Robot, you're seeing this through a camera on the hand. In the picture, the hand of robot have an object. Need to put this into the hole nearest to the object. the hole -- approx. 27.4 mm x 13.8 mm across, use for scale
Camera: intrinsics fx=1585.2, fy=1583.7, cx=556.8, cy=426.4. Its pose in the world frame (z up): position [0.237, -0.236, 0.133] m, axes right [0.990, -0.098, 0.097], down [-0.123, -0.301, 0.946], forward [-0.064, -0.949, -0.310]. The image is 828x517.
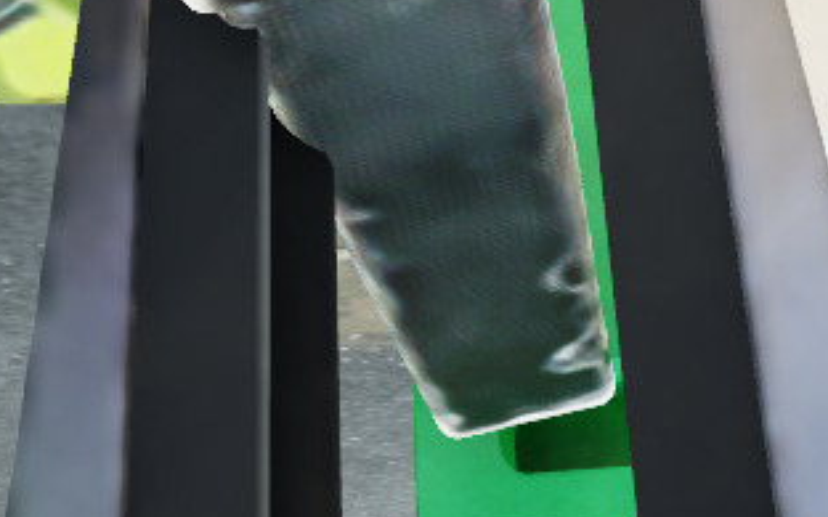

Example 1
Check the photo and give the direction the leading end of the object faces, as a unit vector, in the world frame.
[0.00, -1.00, 0.02]
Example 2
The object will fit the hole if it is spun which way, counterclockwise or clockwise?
clockwise
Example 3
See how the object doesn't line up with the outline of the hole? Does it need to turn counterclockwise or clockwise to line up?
clockwise
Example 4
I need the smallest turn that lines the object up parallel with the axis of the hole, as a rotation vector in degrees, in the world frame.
[1, 0, 0]
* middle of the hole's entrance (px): (610, 412)
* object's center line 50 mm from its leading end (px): (459, 208)
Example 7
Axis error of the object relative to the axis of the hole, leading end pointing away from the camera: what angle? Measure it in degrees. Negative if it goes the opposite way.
-1
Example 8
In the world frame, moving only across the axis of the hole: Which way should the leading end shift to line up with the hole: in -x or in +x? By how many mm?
+x, 9.7 mm
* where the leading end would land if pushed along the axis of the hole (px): (529, 403)
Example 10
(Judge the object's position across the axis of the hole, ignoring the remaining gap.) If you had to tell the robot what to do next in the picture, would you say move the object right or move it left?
I'd say move it right.
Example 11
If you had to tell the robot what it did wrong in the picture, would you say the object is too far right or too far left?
I'd say it's too far left.
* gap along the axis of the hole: 2.4 mm
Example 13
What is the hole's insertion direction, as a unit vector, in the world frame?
[0.00, -1.00, 0.00]
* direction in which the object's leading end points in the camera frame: [0.10, 0.32, 0.94]
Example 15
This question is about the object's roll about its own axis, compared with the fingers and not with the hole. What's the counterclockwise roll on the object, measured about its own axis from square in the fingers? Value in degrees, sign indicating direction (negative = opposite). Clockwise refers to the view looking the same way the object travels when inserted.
7
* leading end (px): (526, 396)
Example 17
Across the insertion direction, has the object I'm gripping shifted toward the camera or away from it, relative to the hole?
It has shifted away from the camera.
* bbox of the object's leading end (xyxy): [439, 353, 614, 440]
